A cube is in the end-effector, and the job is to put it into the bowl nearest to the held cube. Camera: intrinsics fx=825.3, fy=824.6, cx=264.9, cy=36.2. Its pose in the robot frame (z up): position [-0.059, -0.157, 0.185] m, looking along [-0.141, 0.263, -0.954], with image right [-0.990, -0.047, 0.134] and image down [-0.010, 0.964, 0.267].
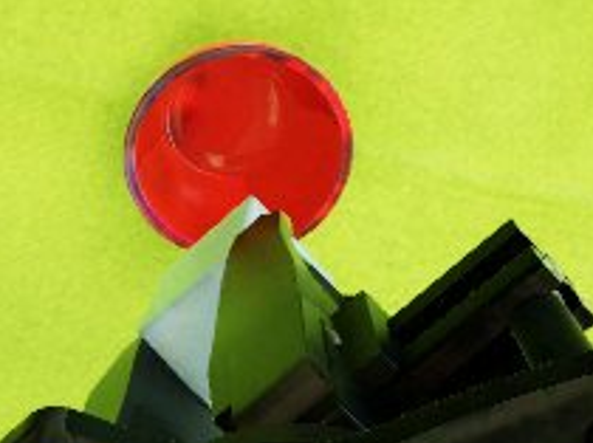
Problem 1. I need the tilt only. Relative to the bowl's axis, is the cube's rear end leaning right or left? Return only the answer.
Left
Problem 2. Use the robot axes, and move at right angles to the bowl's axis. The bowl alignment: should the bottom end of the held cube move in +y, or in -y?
-y
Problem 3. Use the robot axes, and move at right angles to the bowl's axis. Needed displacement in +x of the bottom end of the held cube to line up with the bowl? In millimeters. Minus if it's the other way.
0.3
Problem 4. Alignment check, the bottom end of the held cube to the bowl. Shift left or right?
Right
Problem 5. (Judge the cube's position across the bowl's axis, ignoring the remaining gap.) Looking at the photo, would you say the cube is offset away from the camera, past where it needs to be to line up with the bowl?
Yes
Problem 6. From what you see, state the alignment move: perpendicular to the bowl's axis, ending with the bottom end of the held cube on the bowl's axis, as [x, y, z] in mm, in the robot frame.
[0.3, -17.7, 0.0]
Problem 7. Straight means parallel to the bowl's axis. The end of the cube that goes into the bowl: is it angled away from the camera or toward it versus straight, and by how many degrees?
Away from the camera, 9°
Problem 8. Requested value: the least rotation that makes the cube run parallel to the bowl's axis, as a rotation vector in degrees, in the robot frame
[-6, -12, 0]
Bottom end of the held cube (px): [247, 276]
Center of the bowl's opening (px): [240, 156]
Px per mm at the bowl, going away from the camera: 4.5
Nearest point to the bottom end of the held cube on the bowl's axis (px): [249, 191]
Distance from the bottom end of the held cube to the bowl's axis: 17.7 mm
